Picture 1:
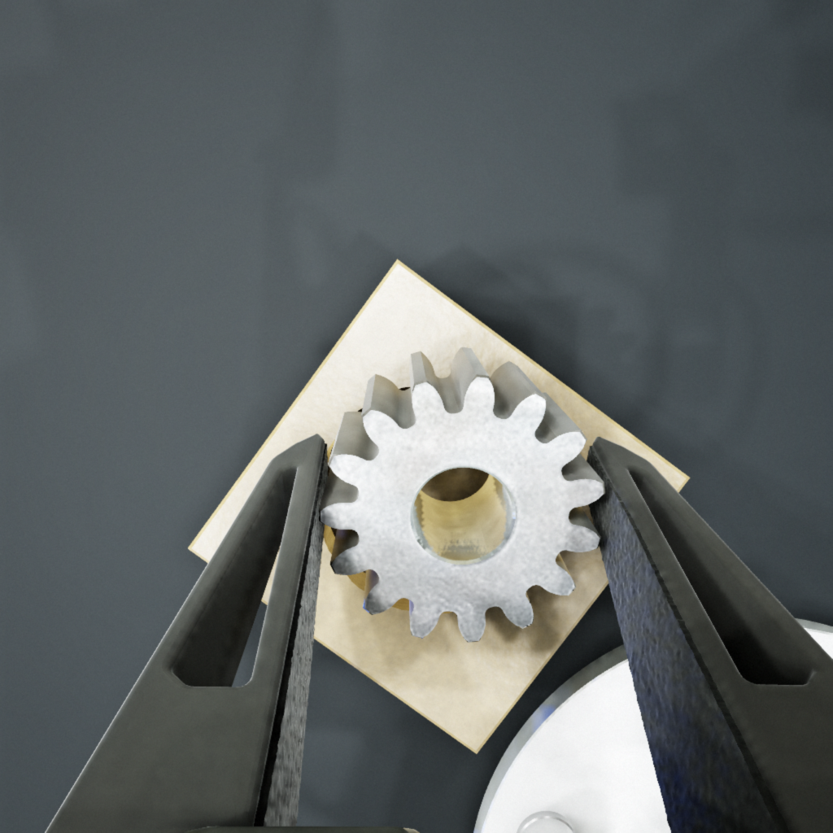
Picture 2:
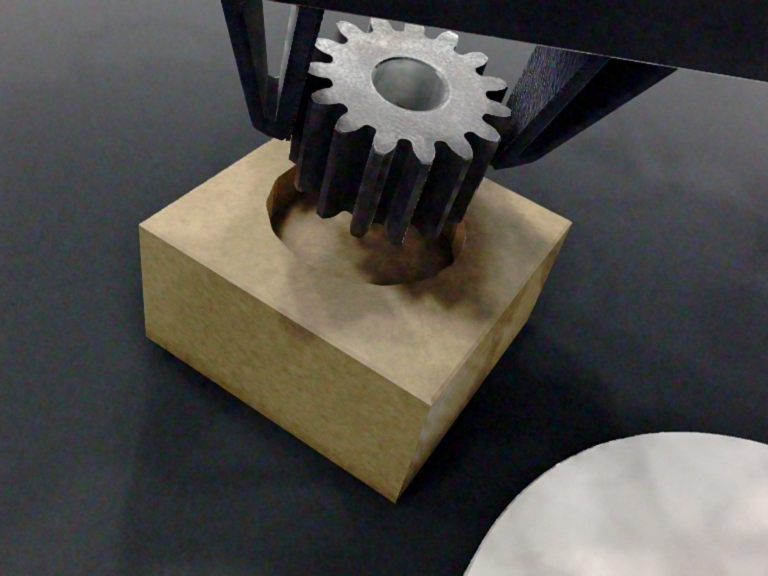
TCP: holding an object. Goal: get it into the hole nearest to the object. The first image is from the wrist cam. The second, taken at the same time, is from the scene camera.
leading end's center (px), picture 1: [450, 462]
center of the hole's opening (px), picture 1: [433, 500]
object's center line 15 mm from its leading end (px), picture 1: [457, 491]
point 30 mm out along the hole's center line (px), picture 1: [438, 539]
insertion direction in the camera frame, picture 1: [0.00, -0.07, 1.00]
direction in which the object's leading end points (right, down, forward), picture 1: [-0.03, -0.25, 0.97]
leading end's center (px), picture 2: [383, 169]
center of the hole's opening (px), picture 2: [368, 213]
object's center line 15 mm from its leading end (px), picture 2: [398, 120]
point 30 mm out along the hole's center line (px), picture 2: [392, 94]
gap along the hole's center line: 6 mm
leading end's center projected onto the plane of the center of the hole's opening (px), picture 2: [378, 191]
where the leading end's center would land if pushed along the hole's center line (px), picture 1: [448, 457]

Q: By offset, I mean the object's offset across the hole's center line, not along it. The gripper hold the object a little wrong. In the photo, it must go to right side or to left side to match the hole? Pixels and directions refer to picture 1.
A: Left side

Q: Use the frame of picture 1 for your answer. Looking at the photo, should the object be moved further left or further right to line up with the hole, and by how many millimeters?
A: Further left, 3 mm

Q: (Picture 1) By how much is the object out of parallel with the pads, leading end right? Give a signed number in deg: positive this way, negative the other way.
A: 0

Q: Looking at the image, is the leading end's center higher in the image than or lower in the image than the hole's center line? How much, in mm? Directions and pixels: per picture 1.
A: 8 mm higher

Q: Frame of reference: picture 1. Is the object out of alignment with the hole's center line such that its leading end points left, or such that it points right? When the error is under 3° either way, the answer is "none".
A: none

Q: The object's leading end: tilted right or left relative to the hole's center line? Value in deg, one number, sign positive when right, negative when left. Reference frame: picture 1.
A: -1

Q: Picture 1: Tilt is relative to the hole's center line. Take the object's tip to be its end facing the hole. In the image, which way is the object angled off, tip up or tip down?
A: Tip up

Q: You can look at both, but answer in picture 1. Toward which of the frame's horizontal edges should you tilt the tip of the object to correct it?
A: Toward the bottom edge

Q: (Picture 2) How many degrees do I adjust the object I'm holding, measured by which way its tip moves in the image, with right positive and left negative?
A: 3°

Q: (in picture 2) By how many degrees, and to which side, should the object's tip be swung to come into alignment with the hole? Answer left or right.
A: 3 degrees, right
